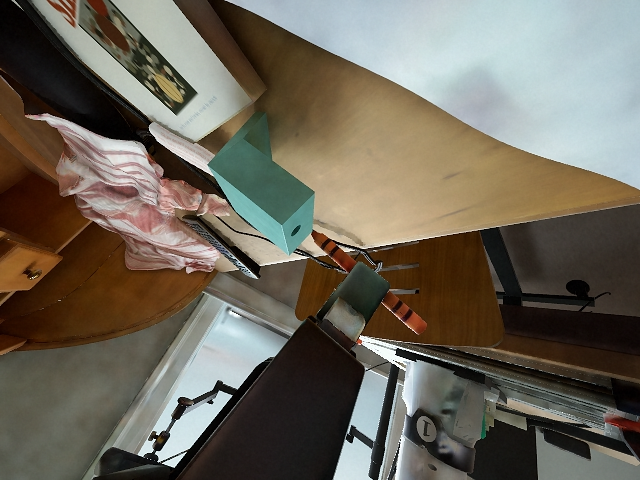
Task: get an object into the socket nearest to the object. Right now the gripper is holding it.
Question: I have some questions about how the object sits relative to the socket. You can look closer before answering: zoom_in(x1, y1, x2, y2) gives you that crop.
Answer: zoom_in(270, 160, 370, 260)
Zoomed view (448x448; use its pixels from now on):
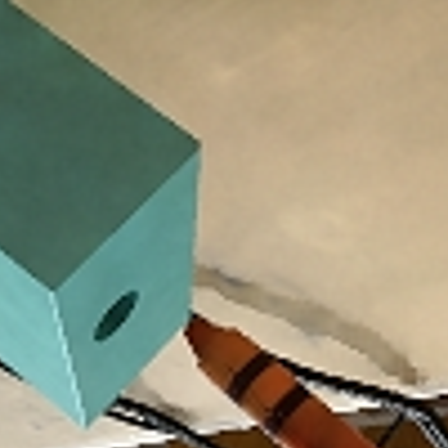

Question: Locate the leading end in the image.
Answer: [189, 324]

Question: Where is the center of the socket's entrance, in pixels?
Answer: [116, 316]

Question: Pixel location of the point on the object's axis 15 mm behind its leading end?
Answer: [271, 396]

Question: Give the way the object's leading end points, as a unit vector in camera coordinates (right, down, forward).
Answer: [-0.73, -0.64, 0.23]

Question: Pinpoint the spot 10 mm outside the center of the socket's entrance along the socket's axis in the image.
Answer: [171, 360]

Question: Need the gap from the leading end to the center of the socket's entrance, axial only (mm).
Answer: 9

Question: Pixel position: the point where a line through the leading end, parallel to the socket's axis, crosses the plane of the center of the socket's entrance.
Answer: [140, 286]

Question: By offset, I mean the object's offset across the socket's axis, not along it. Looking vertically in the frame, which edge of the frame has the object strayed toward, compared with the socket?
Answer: The top edge

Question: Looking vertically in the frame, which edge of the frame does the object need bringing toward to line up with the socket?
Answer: The bottom edge
